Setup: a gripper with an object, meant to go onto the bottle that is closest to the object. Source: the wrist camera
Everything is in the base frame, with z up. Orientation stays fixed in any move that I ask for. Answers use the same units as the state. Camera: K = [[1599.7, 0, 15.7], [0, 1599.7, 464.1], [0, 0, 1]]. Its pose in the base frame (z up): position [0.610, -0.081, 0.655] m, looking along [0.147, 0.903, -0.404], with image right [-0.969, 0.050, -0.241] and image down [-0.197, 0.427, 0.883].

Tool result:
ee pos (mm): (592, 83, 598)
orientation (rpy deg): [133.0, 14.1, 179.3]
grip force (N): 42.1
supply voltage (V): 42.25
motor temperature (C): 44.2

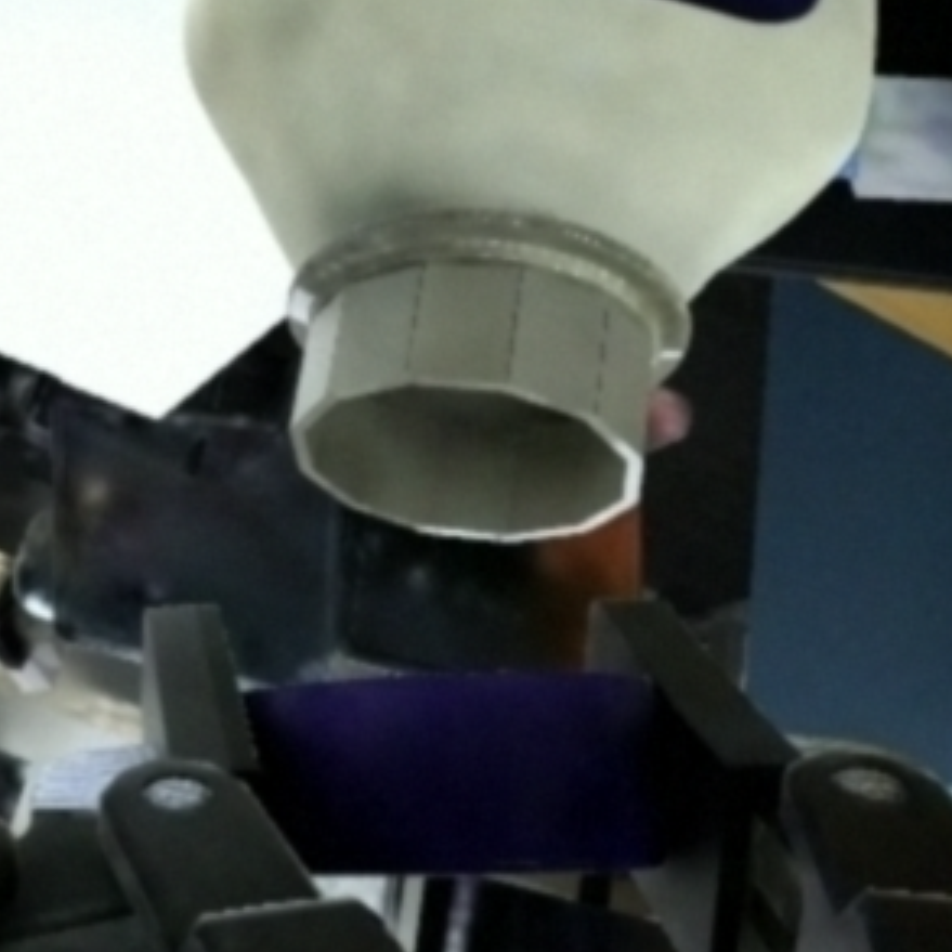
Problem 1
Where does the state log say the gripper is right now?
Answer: (592, 83, 598)
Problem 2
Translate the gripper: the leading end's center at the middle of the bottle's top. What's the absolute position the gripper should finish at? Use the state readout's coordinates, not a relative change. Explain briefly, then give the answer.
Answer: Now at (592, 83, 598)
Move by (0, 0, -24)
x: 592 + 0 = 592
y: 83 + 0 = 83
z: 598 - 24 = 574
Answer: (592, 83, 574)
